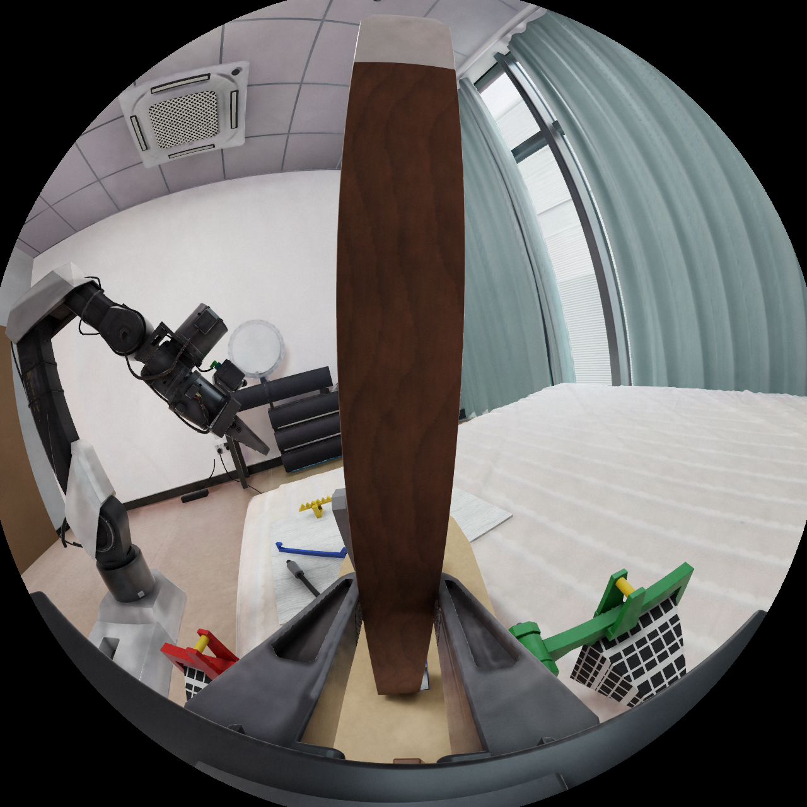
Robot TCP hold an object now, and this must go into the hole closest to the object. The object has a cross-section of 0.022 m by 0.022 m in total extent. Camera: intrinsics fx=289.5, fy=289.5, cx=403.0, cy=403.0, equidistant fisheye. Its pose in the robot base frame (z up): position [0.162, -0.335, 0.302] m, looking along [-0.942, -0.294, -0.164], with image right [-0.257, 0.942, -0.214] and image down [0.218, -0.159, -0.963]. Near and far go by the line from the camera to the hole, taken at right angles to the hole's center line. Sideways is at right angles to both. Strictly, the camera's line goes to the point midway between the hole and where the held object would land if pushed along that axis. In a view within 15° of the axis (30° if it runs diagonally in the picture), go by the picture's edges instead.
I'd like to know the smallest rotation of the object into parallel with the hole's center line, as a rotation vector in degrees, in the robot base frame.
[14, -3, 0]
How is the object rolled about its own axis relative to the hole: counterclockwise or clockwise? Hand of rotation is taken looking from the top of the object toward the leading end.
Counterclockwise
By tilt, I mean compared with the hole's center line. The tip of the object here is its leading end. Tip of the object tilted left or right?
Left
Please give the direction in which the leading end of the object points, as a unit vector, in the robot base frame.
[-0.06, -0.25, -0.97]
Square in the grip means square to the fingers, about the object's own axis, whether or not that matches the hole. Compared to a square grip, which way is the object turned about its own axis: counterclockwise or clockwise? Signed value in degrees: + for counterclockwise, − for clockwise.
7
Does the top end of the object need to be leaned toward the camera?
No
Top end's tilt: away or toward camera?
toward
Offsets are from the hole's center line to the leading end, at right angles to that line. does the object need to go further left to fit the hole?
no
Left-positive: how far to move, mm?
-7 mm
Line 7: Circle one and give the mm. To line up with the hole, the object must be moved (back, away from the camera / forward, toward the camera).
Back, away from the camera, 5 mm
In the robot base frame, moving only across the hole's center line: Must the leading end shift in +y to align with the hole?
Yes
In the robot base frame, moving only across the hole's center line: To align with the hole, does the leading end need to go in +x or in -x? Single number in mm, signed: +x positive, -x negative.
-9
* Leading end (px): (397, 677)
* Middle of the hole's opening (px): (406, 669)
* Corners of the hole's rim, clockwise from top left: (386, 651), (426, 646), (429, 689), (385, 692)
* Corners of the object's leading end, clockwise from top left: (376, 663), (414, 660), (419, 692), (378, 695)
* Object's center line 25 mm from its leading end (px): (396, 663)
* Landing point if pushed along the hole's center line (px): (398, 680)
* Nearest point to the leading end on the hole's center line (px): (405, 666)
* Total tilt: 15°
